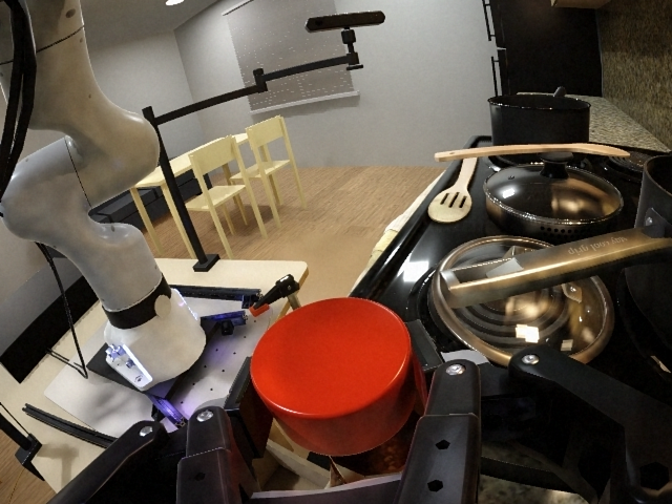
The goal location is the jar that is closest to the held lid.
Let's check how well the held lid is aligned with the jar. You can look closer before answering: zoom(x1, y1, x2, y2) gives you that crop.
zoom(250, 244, 510, 504)
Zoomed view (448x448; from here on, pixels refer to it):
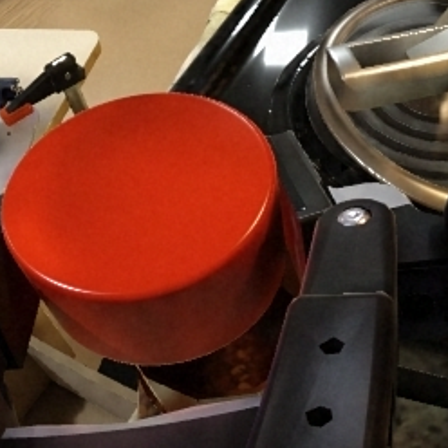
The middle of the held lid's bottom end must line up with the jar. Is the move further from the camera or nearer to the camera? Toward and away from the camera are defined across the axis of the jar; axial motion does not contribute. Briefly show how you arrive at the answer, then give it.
Leading end at (162, 260), jar at (220, 304)
Gap along the axis ≈ 12.4 mm
Pushed straight on, it lands at (172, 288)
Its miss has a component of 29.1 px further from the camera
Scale that way ≈ 3.48 px/mm
Offset = 29.1 / 3.48 = 8.4 mm
Final answer: nearer
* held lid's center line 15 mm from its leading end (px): (147, 221)
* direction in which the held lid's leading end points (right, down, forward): [0.22, 0.83, 0.51]
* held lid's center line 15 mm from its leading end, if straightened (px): (148, 221)
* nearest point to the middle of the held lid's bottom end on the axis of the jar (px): (214, 277)
